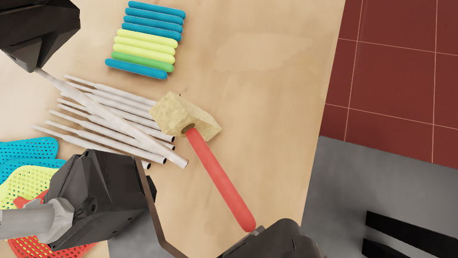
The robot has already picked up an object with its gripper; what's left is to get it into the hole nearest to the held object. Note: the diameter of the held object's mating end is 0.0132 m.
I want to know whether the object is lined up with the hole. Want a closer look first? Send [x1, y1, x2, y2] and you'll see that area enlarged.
[150, 90, 250, 190]
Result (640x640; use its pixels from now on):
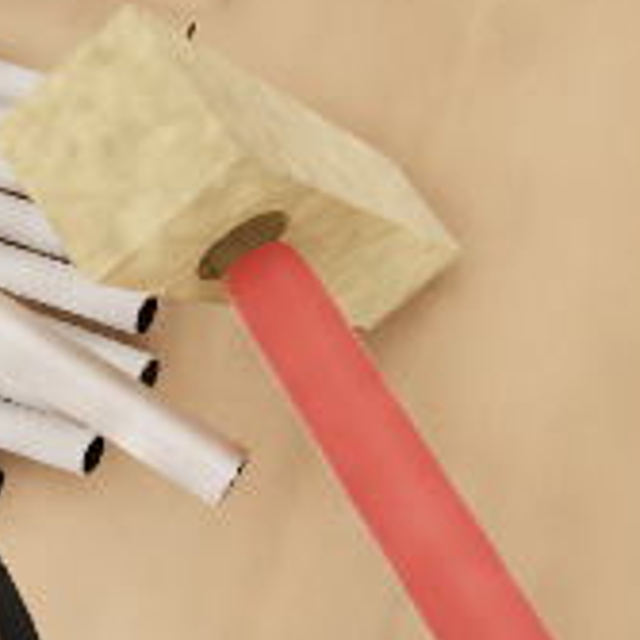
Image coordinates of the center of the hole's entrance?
(243, 246)
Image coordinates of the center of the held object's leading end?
(257, 262)
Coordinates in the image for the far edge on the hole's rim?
(254, 261)
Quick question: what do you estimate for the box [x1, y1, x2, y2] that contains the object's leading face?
[220, 237, 292, 286]
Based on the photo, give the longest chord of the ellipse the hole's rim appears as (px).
109
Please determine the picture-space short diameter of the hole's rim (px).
39
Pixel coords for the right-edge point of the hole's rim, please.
(288, 214)
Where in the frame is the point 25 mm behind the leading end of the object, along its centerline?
(343, 399)
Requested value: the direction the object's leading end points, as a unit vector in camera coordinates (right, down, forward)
[-0.55, -0.79, 0.26]
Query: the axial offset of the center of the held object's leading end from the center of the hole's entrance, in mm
1.2
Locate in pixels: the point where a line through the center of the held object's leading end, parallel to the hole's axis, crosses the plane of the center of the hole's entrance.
(252, 256)
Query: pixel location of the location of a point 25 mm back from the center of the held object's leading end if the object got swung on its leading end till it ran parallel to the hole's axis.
(352, 393)
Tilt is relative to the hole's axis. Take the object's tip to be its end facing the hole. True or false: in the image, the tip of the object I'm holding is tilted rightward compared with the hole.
True
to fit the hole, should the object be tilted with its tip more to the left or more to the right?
left
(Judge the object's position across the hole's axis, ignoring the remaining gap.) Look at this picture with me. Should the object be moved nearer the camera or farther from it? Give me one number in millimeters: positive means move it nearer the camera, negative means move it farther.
+5.6 mm
